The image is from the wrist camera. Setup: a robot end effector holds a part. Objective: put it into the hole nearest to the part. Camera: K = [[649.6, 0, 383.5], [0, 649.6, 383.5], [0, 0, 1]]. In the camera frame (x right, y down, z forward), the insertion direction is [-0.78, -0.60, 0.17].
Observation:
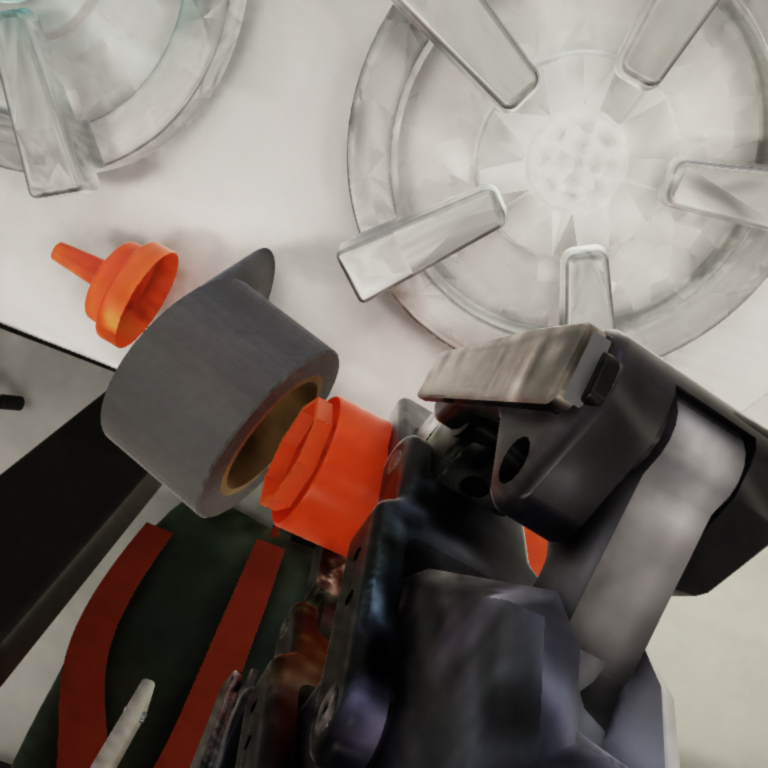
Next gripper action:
Tilt the part's tail end 12° down in the image and 25° towards the camera, pivoting on its leading end. Shift the part 19.5 mm away from the camera. Then slide it straight in.

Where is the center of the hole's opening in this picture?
x=274, y=435

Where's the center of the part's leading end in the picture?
x=289, y=449

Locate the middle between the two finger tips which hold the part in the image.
x=391, y=477

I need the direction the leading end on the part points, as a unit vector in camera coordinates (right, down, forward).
[-0.84, -0.47, -0.28]

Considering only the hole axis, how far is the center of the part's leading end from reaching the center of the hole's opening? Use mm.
10.4 mm

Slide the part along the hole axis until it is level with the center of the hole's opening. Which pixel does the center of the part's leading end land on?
x=257, y=424

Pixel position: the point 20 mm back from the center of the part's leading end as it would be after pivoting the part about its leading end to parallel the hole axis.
x=352, y=500

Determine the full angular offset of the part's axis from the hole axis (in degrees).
27°
